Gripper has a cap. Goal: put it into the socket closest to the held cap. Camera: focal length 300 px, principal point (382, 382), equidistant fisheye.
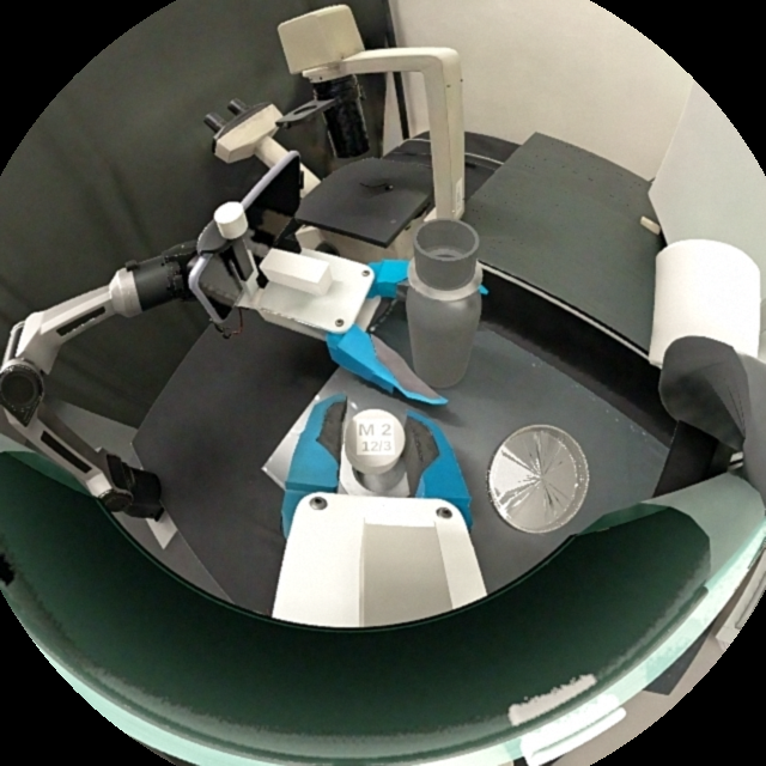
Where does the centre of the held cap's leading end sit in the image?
(372, 447)

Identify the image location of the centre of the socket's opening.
(378, 464)

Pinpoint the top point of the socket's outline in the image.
(378, 437)

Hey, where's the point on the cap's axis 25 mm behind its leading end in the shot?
(375, 437)

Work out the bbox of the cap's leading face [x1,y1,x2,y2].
[344, 420, 400, 474]

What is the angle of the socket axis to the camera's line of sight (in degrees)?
11 degrees

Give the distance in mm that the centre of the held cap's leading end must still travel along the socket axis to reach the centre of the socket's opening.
Unclear from nearly end-on: roughly 0 to 24 mm. A side view would settle it.

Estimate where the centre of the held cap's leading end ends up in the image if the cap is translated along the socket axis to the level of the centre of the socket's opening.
(377, 450)

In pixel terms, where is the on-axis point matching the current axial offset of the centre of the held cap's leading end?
(374, 462)

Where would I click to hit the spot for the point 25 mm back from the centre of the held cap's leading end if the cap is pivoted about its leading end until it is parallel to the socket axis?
(366, 441)

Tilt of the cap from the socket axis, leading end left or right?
Left

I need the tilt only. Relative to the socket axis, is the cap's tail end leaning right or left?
Right

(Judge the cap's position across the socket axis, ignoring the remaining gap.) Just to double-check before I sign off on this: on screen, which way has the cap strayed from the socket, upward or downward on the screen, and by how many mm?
Upward, 11.1 mm

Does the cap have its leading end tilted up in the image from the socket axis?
No
